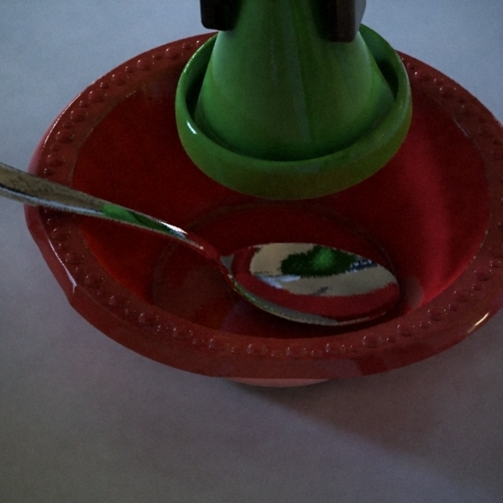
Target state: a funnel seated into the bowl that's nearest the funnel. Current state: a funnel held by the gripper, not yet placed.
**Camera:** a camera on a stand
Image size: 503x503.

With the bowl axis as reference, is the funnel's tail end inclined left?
yes
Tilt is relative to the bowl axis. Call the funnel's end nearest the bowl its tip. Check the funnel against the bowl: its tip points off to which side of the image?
Right
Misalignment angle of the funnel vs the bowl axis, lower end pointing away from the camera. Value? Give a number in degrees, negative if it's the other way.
+5.1
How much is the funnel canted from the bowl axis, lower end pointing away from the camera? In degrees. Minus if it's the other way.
+5.1
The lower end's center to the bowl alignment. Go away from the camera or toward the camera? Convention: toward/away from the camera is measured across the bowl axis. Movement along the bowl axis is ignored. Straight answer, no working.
toward
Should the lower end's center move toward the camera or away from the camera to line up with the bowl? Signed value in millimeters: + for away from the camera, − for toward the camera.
-22.0
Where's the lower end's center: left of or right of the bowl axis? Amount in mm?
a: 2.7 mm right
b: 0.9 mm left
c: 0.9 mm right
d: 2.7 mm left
a
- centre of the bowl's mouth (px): [281, 179]
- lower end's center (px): [294, 115]
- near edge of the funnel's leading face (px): [290, 203]
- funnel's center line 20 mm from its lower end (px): [289, 67]
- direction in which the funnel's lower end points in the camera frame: [0.09, 0.64, 0.76]
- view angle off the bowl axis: 47.4°
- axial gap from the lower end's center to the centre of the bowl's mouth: 6.0 mm
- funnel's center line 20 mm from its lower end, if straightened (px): [297, 63]
